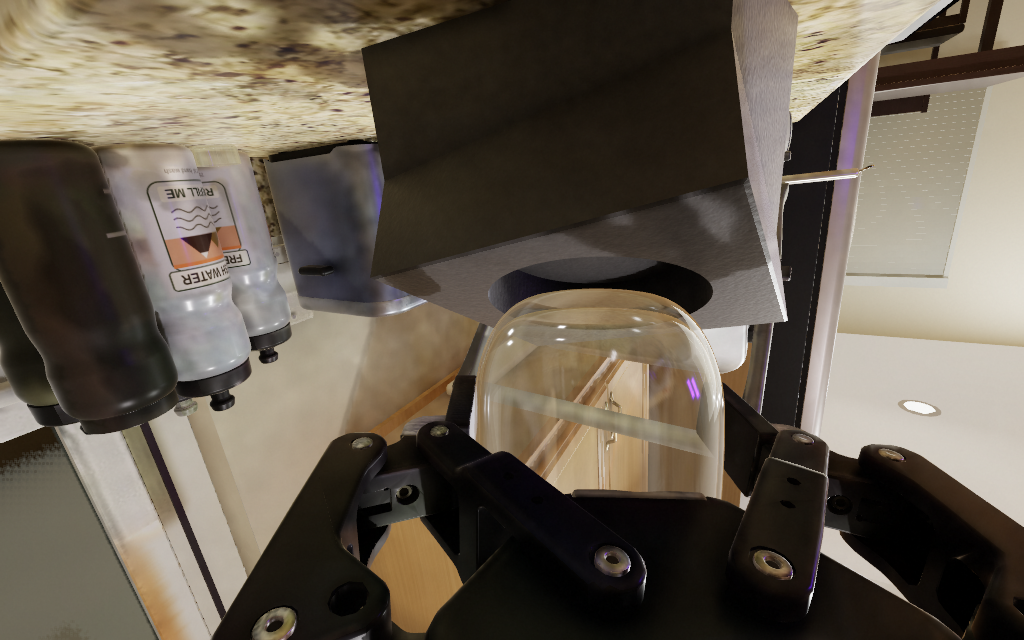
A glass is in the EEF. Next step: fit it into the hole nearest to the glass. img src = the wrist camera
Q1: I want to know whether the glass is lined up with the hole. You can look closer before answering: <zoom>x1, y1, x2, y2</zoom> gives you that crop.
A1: <zoom>340, 190, 790, 640</zoom>
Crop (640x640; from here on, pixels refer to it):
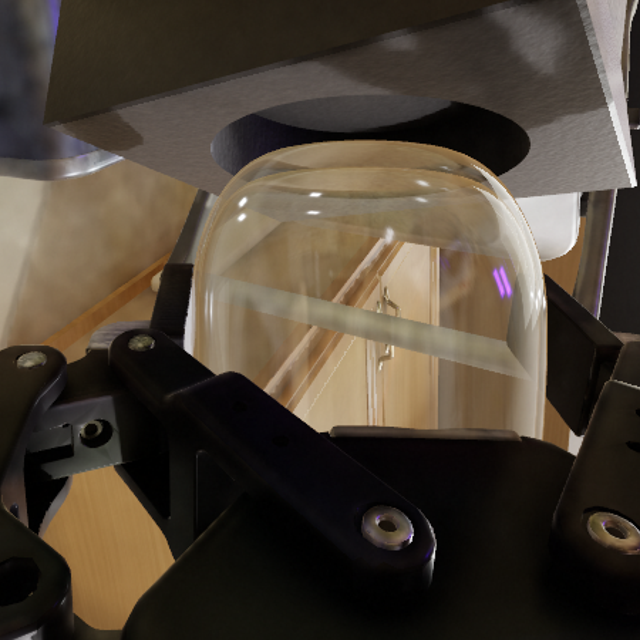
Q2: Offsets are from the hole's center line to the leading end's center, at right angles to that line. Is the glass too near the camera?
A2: Yes
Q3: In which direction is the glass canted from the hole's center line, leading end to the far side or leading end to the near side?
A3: Near side
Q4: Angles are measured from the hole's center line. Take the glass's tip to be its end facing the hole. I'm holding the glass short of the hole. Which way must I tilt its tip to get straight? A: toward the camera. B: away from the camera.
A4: B
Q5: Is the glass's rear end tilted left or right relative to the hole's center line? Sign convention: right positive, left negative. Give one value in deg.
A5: -0.3
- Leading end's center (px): [360, 157]
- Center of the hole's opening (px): [362, 158]
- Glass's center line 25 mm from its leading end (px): [360, 255]
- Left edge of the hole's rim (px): [214, 160]
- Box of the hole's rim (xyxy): [211, 94, 529, 198]
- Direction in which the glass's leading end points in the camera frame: [0.03, -0.99, 0.14]
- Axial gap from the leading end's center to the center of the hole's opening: 0.4 cm
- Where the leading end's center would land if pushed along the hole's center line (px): [360, 142]
